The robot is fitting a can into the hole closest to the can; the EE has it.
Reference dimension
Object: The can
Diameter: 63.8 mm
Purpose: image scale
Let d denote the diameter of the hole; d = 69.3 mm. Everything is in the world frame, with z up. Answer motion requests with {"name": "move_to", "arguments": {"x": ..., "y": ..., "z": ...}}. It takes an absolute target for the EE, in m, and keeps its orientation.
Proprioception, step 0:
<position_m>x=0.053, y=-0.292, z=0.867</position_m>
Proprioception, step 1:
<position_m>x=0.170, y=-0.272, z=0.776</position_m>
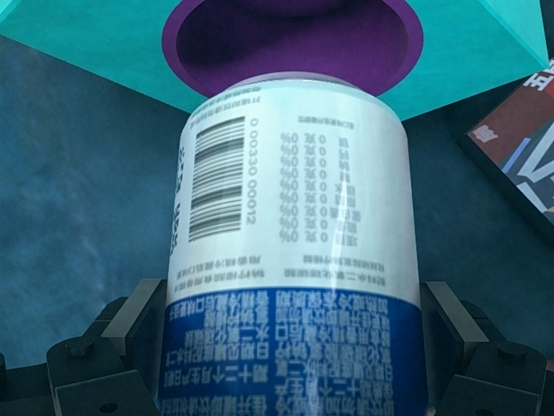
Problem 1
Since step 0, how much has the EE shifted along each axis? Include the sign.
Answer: x=0.117, y=0.020, z=-0.091
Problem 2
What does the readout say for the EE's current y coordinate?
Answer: -0.272 m
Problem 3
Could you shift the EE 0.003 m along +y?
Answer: {"name": "move_to", "arguments": {"x": 0.170, "y": -0.269, "z": 0.776}}
